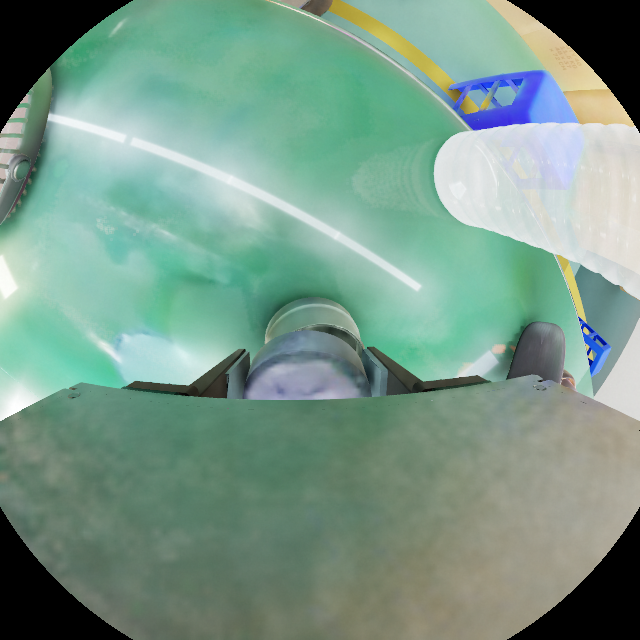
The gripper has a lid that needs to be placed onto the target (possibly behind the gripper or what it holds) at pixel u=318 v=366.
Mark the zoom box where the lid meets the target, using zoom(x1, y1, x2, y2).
zoom(220, 240, 460, 480)
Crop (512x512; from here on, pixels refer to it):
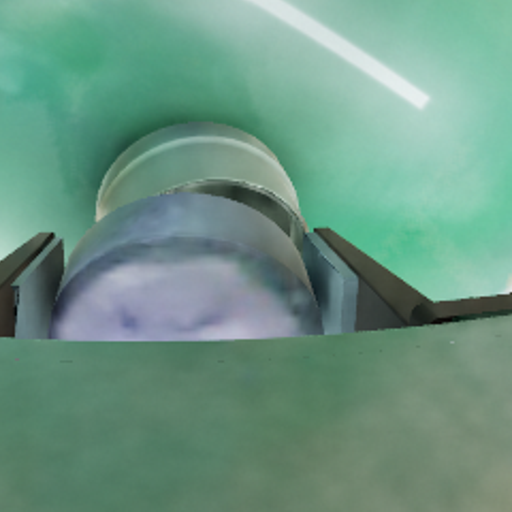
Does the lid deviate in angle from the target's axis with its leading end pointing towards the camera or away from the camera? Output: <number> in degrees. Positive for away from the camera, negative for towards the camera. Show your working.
If it were straight, the lid would be seen about 42° from end-on
It's seen about 39° from end-on
Its tail end leans 42 - 39 = 3° towards the camera, so its leading end points away from the camera
Answer: 3
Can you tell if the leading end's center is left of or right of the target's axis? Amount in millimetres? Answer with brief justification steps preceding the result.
Leading end at (185, 302), target at (209, 269)
Gap along the axis ≈ 12.8 mm
Pushed straight on, it lands at (179, 271)
Its miss has a component of 29.8 px left
Scale that way ≈ 3.7 px/mm
Offset = 29.8 / 3.7 = 8.1 mm
Answer: left, 8.1 mm
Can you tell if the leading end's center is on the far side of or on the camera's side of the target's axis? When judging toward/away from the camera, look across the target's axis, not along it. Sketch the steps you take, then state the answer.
Leading end at (185, 302), target at (209, 269)
Gap along the axis ≈ 12.8 mm
Pushed straight on, it lands at (179, 271)
Its miss has a component of 4.8 px towards the camera
Scale that way ≈ 2.87 px/mm
Offset = 4.8 / 2.87 = 1.7 mm
Answer: camera's side
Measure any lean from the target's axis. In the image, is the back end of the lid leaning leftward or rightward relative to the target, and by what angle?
Leftward, 6°
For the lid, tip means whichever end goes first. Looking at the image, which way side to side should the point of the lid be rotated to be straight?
Left
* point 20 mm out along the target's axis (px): (222, 319)
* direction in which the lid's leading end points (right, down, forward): [-0.05, -0.42, 0.91]
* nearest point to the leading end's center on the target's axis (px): (217, 300)
